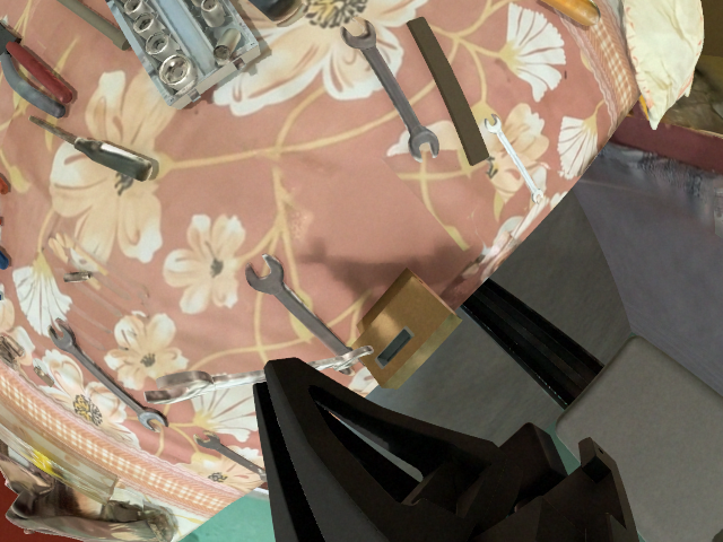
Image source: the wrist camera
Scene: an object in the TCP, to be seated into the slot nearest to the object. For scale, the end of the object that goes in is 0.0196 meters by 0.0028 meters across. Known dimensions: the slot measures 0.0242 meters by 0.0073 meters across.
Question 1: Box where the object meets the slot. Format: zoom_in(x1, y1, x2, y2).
zoom_in(300, 260, 450, 410)
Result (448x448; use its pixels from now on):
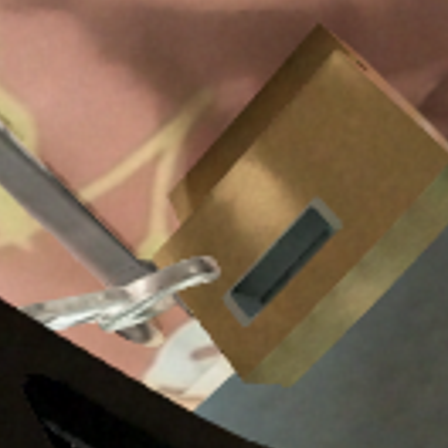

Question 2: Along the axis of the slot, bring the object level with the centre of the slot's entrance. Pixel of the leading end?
(287, 308)

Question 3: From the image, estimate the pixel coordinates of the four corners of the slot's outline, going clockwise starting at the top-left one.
(311, 204), (335, 229), (249, 320), (228, 293)

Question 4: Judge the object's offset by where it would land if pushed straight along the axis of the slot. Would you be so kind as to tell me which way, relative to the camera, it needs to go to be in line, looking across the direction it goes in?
Away from the camera

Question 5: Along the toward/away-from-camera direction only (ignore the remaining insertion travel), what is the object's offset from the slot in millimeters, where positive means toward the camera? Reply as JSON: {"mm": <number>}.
{"mm": 4.1}

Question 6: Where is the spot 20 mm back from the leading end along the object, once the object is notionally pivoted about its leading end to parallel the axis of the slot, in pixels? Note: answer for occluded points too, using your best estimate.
(111, 267)

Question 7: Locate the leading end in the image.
(190, 286)

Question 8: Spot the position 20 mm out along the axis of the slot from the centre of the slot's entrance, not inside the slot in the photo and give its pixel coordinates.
(223, 245)

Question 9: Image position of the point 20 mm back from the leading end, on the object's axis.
(116, 303)

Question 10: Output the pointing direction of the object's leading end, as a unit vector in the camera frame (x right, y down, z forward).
[0.53, 0.10, 0.84]

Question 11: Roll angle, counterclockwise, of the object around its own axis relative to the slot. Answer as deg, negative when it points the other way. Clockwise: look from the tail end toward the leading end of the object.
-15.8

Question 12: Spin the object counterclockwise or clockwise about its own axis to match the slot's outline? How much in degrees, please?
15.8° counterclockwise

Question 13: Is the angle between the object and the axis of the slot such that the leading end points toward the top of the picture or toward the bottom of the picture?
up

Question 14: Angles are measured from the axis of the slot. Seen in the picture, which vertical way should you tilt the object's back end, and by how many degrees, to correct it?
Up, 13.6°

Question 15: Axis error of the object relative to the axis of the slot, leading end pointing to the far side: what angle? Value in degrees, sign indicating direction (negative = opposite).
6.3

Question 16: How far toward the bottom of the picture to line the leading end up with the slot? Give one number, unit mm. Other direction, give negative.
-8.1

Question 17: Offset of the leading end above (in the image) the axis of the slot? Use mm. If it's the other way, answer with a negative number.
-8.1

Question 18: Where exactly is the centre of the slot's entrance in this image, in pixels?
(280, 262)
